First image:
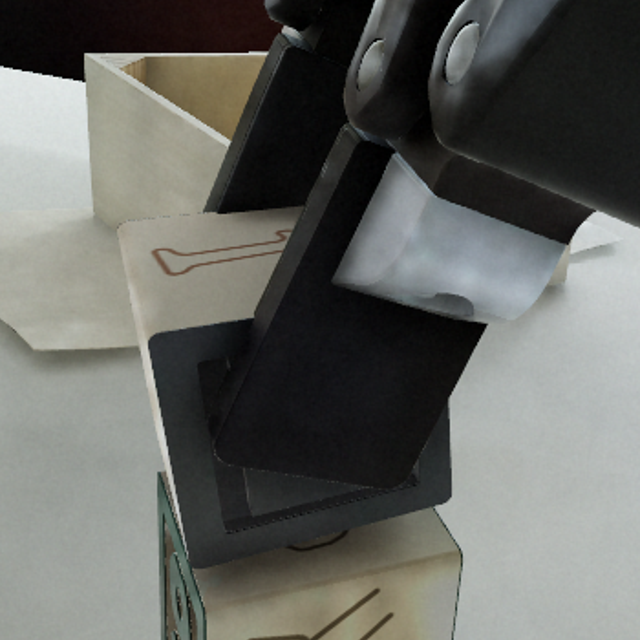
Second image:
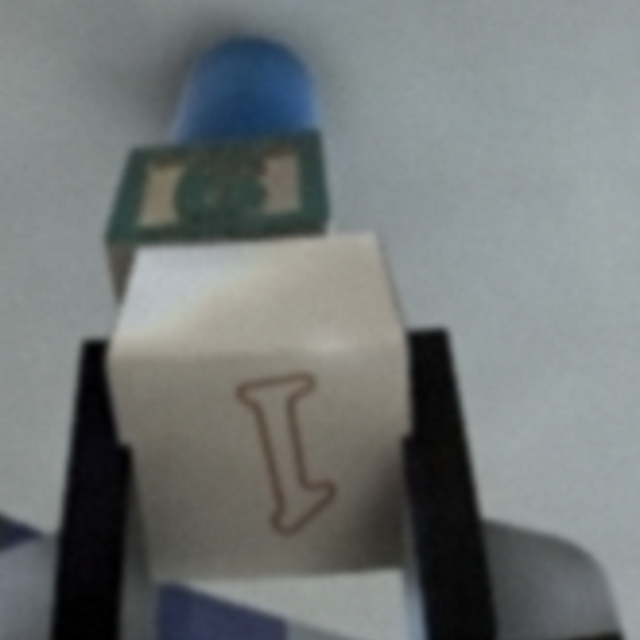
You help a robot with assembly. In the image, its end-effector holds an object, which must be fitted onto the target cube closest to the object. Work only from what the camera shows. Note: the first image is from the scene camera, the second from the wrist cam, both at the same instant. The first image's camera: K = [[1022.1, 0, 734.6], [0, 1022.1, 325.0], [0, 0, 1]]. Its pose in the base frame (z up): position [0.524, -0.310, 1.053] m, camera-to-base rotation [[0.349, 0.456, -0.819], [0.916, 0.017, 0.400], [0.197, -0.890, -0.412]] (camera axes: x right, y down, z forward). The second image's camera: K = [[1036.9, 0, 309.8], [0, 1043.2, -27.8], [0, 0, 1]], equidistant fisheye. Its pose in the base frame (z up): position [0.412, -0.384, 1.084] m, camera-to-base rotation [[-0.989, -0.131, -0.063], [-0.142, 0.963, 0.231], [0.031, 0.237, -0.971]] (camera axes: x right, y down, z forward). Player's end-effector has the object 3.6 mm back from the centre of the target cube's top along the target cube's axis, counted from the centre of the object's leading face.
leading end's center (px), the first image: (301, 466)
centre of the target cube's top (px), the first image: (309, 509)
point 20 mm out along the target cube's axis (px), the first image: (313, 374)
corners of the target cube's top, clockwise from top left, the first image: (155, 468), (388, 431), (465, 551), (201, 614)
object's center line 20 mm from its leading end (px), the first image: (286, 332)
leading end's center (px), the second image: (267, 344)
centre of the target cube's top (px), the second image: (231, 331)
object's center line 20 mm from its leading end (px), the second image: (265, 426)
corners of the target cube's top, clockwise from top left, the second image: (100, 242), (331, 220), (353, 409), (142, 427)
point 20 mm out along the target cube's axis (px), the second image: (225, 424)
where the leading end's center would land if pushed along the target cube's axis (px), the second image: (267, 329)
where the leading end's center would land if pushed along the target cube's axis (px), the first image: (300, 488)
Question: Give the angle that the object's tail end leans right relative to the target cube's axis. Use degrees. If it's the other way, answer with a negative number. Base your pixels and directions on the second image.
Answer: -1
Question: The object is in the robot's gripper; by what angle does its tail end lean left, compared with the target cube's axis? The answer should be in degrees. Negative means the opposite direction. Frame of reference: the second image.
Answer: 1
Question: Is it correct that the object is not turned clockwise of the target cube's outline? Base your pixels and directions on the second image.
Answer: No
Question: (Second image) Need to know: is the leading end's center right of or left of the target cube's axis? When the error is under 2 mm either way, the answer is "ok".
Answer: right
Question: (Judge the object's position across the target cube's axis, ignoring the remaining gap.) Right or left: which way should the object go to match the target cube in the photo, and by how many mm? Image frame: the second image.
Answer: Left, 4.8 mm
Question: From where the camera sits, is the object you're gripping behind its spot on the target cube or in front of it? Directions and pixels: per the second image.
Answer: In front
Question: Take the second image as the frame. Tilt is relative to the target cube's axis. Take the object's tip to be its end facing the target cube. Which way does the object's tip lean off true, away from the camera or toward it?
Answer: Away
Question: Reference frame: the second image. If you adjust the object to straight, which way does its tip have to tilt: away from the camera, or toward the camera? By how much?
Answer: Toward the camera, 6 degrees
